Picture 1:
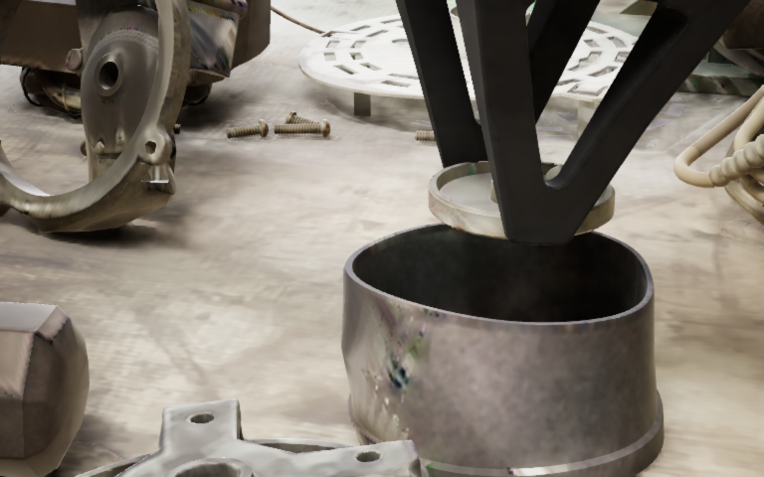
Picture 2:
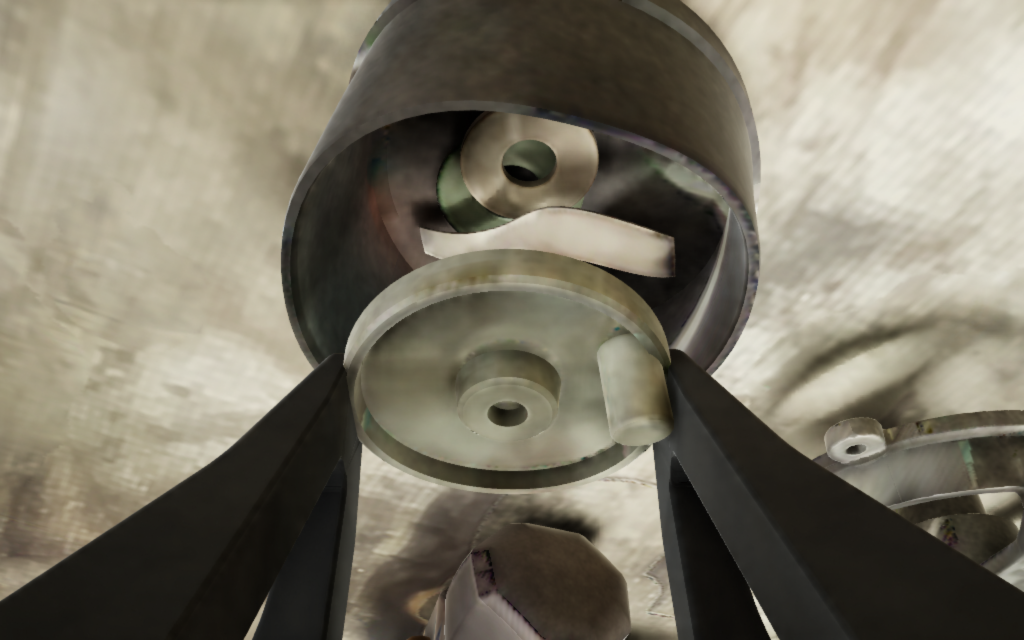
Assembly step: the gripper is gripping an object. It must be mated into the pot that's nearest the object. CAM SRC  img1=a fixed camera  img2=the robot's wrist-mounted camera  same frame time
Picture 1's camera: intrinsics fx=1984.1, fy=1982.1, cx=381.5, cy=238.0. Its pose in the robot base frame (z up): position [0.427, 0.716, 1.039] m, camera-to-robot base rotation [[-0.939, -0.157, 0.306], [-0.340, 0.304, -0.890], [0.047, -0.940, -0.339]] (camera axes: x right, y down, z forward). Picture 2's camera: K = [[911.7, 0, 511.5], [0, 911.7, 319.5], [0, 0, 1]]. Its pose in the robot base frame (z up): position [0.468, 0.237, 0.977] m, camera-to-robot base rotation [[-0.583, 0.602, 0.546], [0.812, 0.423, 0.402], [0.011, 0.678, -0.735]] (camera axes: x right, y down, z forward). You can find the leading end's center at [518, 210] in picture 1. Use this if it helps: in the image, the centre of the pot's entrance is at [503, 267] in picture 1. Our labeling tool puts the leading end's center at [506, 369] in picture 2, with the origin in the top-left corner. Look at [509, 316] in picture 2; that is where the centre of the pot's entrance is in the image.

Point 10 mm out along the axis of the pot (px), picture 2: [509, 364]

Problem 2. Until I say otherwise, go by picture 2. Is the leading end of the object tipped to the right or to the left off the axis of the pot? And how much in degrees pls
Right, 1 degree

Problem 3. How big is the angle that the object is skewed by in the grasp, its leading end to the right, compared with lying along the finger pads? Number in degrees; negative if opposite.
+1
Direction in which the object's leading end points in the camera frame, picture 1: [-0.01, 0.94, 0.33]
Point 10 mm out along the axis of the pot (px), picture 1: [506, 227]

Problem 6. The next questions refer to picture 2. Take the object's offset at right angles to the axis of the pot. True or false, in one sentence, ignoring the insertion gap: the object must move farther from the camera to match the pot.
True, it must move farther from the camera.

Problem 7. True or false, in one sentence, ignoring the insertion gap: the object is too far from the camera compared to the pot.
False, it is not too far from the camera.
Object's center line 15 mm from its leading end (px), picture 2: [505, 458]
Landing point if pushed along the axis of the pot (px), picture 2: [506, 302]

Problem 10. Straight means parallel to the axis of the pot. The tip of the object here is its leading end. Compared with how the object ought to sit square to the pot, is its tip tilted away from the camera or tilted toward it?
Toward it

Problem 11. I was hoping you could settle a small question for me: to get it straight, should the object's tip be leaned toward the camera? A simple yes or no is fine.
No
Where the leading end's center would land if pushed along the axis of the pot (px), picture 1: [514, 265]

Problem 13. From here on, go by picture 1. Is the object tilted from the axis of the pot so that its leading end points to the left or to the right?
Right

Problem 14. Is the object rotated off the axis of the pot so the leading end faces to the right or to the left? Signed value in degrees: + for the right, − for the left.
+2
